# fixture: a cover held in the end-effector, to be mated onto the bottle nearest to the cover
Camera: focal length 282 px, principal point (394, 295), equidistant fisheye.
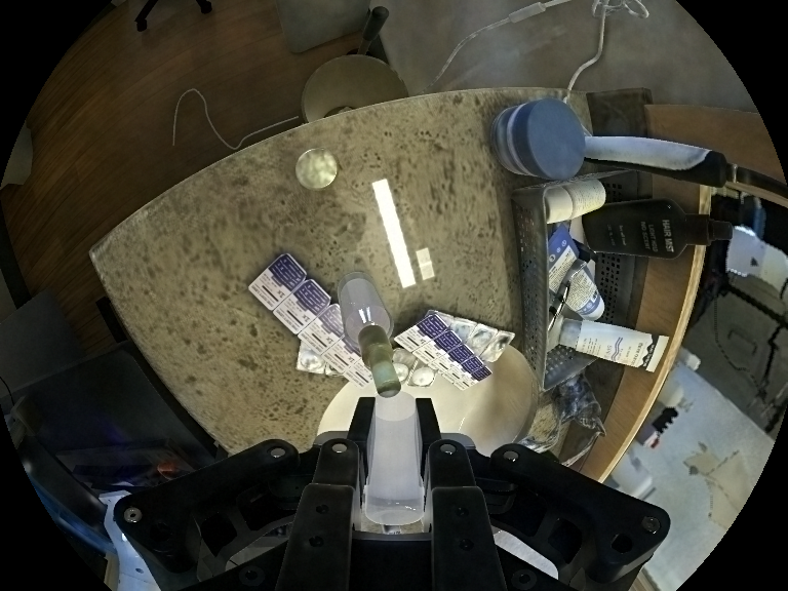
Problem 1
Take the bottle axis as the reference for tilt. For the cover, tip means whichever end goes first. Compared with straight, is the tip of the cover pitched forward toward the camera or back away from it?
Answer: The tip is pitched back away from the camera.

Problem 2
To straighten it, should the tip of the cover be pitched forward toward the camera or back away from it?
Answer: The tip should be pitched forward toward the camera.

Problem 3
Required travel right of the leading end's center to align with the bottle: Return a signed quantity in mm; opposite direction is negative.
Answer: +1

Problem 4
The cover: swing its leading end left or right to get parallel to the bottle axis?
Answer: Left

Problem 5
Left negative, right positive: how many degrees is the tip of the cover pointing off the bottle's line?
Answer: 13°
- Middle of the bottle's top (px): (389, 390)
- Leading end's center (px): (393, 406)
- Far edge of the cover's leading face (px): (398, 420)
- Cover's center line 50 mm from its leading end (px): (394, 506)
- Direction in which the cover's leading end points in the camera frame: [0.00, -0.40, 0.91]

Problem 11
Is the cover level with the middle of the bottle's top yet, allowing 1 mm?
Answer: No
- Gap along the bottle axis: 10 mm
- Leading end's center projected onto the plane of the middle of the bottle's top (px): (389, 392)
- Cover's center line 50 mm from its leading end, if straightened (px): (428, 502)
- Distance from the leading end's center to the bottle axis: 2 mm
